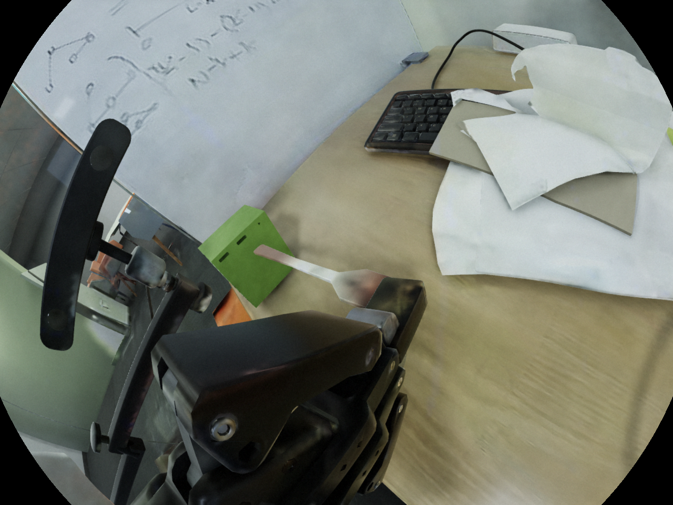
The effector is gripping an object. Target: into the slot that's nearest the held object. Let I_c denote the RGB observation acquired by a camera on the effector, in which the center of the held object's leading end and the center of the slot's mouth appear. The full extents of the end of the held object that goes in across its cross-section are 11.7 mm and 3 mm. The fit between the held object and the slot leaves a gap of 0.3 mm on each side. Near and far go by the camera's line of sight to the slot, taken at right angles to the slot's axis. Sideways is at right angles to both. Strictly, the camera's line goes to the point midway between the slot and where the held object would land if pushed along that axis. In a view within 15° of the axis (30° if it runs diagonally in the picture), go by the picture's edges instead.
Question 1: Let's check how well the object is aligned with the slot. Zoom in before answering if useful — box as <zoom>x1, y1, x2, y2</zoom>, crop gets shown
<zoom>220, 190, 320, 290</zoom>
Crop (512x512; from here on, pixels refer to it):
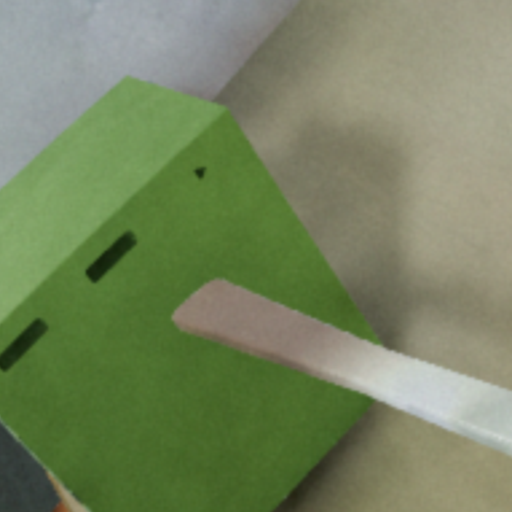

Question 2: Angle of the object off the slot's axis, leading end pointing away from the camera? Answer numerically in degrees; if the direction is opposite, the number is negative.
6.1

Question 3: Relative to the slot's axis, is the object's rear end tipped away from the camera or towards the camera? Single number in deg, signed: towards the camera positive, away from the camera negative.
6.1

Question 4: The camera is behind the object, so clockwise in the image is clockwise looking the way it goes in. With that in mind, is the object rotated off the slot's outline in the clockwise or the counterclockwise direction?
It's rotated off in the clockwise direction.

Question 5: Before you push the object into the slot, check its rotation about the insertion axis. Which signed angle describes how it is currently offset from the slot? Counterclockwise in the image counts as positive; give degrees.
-5.5°

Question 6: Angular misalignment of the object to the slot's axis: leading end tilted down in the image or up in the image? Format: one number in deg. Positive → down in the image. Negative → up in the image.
4.0

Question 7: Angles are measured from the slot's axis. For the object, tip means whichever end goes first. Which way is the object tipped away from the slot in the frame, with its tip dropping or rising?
dropping

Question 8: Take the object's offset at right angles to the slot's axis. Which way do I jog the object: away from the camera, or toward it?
toward

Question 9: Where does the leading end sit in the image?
[194, 301]

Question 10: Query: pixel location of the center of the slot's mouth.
[111, 256]

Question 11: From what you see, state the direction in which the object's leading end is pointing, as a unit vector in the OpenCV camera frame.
[-0.68, -0.18, 0.71]

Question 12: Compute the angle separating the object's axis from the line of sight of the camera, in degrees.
27.5 deg

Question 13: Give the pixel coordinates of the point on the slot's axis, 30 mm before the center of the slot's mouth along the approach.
[182, 298]

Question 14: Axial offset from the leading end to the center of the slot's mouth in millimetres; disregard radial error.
29 mm

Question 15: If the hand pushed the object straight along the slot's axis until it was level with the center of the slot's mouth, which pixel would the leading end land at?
[125, 261]
